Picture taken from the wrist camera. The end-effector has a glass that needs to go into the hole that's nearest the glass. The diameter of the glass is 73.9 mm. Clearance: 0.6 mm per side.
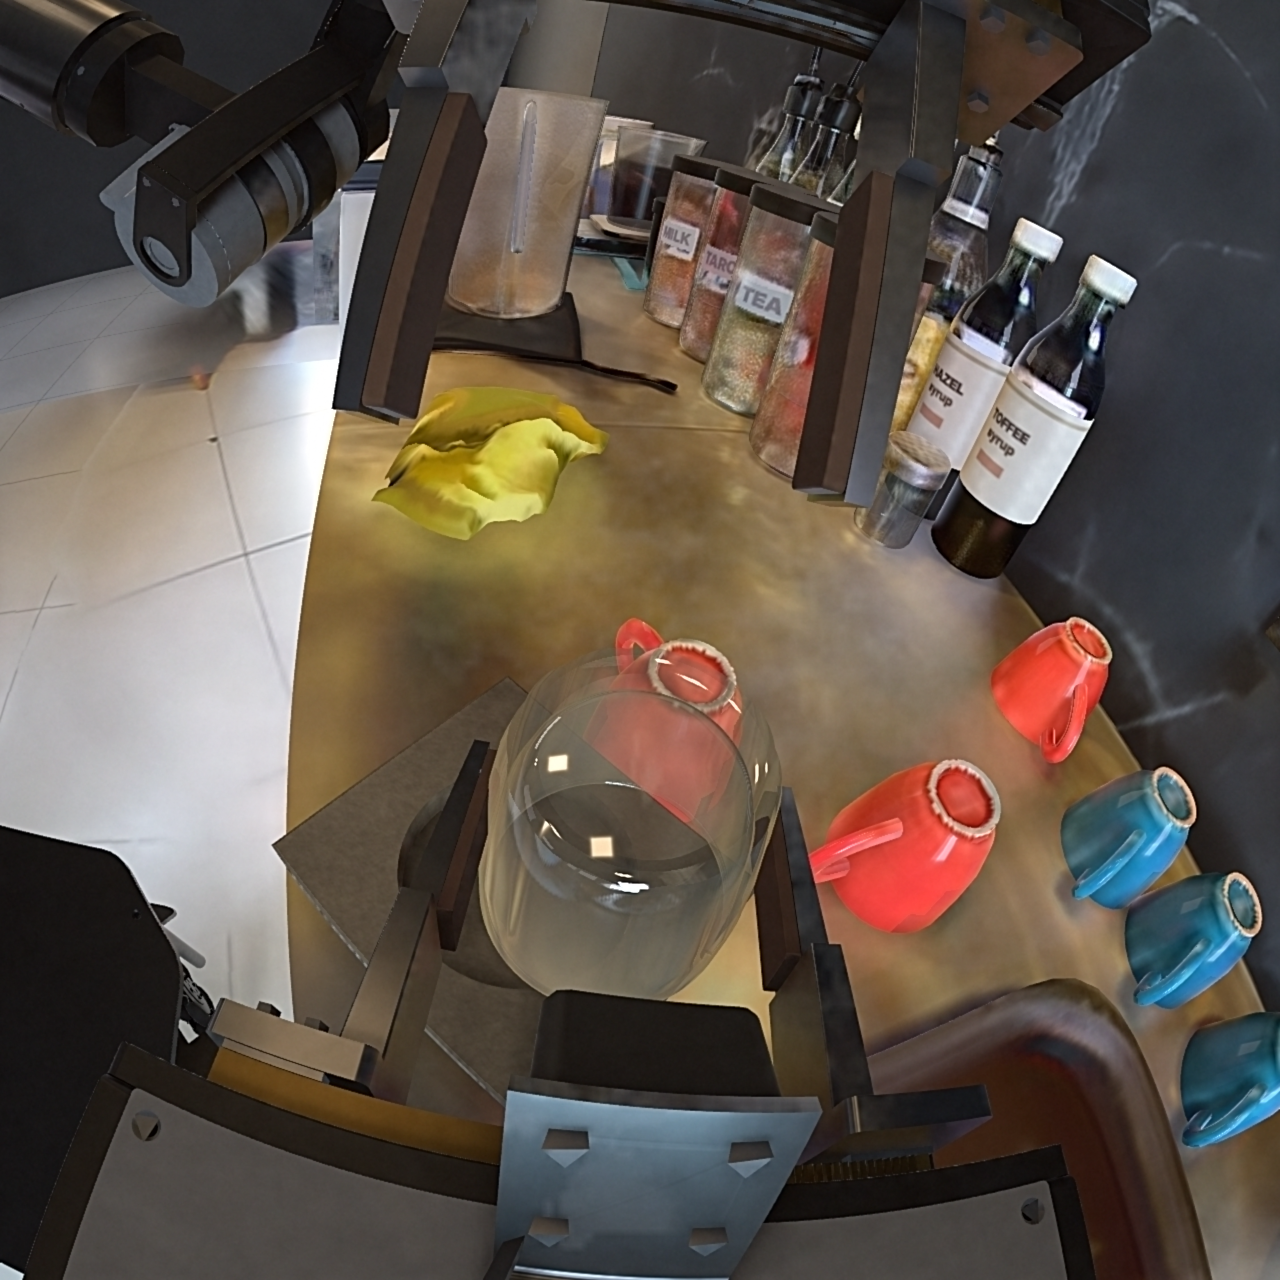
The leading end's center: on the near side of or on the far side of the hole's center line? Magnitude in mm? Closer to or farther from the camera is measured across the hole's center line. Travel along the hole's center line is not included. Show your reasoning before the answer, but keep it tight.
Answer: Leading end at (606, 889), hole at (518, 871)
Gap along the axis ≈ 9.9 mm
Pushed straight in, it lands at (602, 900)
Its miss has a component of 8.6 px to the near side
Scale that way ≈ 2.97 px/mm
Offset = 8.6 / 2.97 = 2.9 mm
Answer: Near side, 2.9 mm

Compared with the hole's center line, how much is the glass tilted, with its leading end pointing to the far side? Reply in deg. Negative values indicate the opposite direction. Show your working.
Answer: If it were straight, the glass would be seen about 22° from end-on
It's seen about 19° from end-on
Its tail end leans 22 - 19 = 3° to the near side, so its leading end points to the far side
Answer: 3

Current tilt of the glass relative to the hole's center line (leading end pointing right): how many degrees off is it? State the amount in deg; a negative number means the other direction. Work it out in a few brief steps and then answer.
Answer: Leading end at (606, 889)
50 mm back along its center line: (627, 819)
If it were straight, that would be at (638, 812)
The difference has a component of 9.3 px left
At about 4.39 px/mm, that's 9.3 / 4.39 = 2.1 mm
Its tail end leans asin(2.1 / 50) = 2° that way, so its leading end points right
Answer: 2
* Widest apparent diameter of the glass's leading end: 250 px
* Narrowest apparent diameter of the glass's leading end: 230 px
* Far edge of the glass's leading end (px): (628, 782)
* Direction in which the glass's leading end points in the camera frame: [-0.14, 0.64, 0.75]
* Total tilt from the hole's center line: 4 degrees
